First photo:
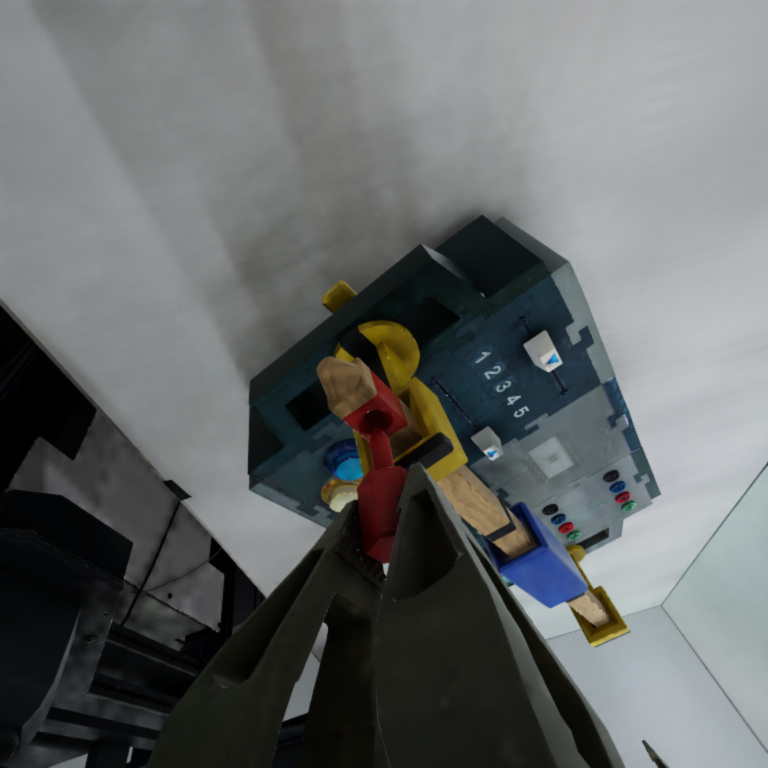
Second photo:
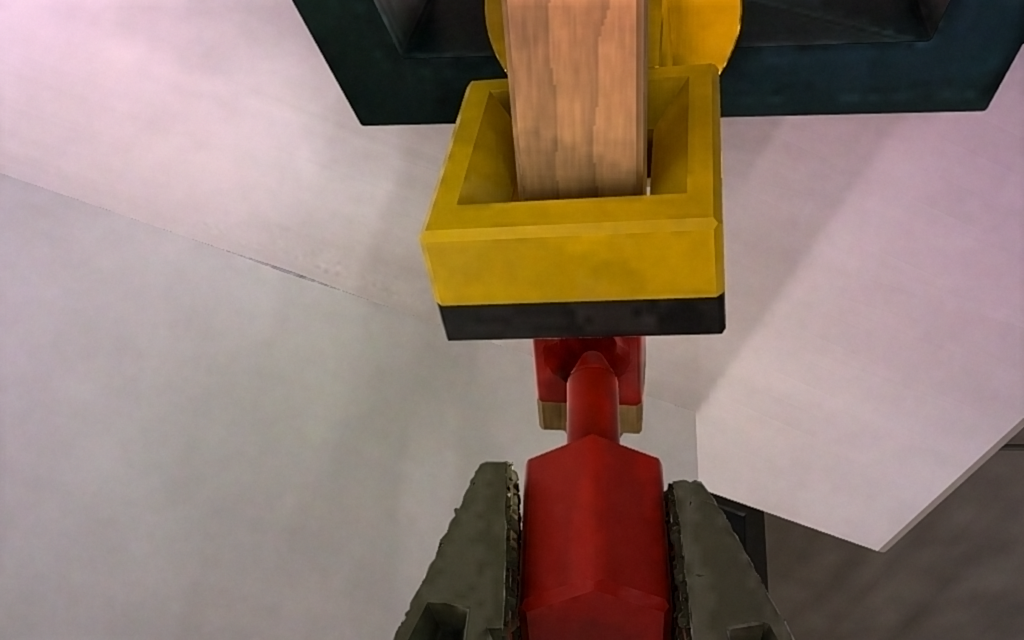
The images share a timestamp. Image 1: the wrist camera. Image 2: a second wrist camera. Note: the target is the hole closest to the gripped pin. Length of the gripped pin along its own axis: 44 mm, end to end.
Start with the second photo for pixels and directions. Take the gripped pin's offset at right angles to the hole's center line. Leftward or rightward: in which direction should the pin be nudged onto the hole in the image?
Leftward

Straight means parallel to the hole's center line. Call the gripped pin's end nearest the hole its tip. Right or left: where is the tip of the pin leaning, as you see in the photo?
left

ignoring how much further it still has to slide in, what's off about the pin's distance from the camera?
it's too close

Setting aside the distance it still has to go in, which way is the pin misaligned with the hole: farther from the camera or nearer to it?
Nearer
